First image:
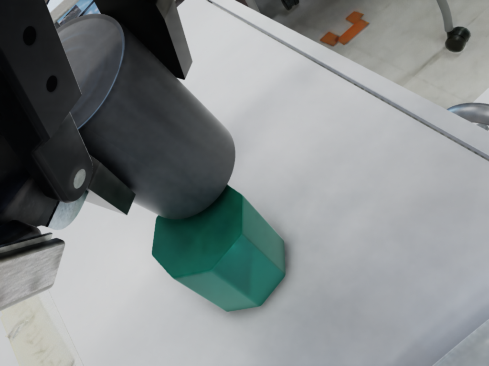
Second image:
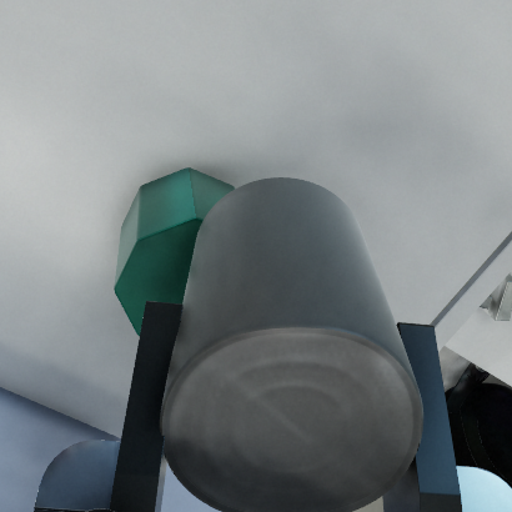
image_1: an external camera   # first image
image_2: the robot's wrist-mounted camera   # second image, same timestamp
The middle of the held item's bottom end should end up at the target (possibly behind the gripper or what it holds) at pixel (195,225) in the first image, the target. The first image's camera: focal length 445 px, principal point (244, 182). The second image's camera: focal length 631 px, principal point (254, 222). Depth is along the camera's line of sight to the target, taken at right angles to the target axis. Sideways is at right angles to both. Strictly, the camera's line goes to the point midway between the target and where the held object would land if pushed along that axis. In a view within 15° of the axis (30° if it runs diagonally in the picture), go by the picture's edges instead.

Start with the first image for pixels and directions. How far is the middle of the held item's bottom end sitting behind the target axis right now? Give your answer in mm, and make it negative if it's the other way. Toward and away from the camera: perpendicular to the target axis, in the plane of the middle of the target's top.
20.0
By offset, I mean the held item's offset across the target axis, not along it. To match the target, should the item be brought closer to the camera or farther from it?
Closer
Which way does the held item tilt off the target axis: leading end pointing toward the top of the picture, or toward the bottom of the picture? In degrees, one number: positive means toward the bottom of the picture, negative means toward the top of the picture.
-6.4
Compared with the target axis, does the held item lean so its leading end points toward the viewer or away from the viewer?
away
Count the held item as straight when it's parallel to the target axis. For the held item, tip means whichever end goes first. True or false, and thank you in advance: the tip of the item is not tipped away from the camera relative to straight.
False
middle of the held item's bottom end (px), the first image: (187, 167)
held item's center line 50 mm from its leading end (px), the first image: (94, 99)
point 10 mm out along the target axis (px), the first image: (180, 212)
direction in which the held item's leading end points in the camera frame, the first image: [0.45, 0.37, 0.81]
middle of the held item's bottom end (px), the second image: (279, 254)
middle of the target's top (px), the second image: (193, 289)
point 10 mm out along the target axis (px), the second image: (195, 309)
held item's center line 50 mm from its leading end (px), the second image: (288, 386)
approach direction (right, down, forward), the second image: [-0.14, -0.40, 0.91]
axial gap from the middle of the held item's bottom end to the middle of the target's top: 4.1 mm
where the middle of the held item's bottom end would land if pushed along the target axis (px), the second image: (276, 247)
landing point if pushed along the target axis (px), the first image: (193, 173)
